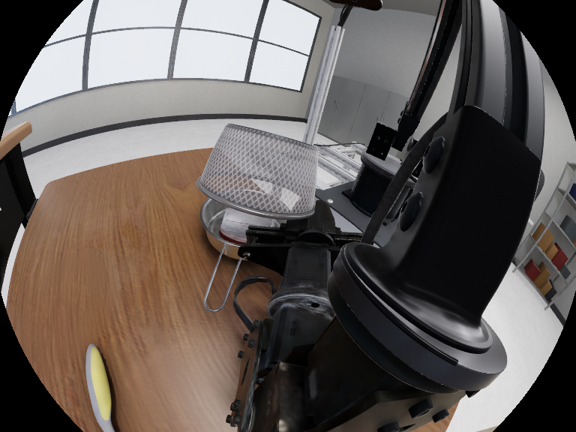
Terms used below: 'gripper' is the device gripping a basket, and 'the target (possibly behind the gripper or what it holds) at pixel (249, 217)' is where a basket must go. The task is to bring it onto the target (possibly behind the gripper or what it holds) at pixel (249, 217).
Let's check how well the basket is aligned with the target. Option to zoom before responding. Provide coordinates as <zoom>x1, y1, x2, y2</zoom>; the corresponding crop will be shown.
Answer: <zoom>190, 80, 380, 270</zoom>
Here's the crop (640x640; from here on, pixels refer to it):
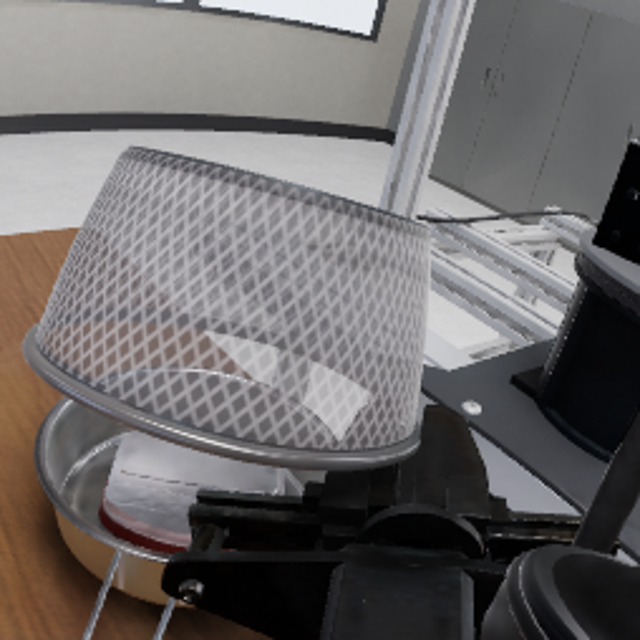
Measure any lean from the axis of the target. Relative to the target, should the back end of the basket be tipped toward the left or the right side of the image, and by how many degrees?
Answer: Toward the left side, 5 degrees
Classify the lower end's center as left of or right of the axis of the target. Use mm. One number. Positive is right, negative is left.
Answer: 3.9
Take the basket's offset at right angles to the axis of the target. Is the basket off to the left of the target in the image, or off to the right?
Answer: It's off to the right.
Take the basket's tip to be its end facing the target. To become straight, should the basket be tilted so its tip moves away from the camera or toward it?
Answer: It should be tilted so its tip moves away from the camera.
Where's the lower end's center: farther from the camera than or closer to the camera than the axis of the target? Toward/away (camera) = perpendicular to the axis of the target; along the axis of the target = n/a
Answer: closer
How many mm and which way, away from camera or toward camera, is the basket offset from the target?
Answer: 4.5 mm toward the camera.
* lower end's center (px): [226, 381]
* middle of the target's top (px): [200, 461]
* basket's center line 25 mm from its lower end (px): [249, 294]
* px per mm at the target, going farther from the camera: 2.0
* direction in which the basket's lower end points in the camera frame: [-0.28, 0.90, 0.34]
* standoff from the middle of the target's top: 32.2 mm
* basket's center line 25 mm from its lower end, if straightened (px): [240, 299]
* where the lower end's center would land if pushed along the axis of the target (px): [211, 472]
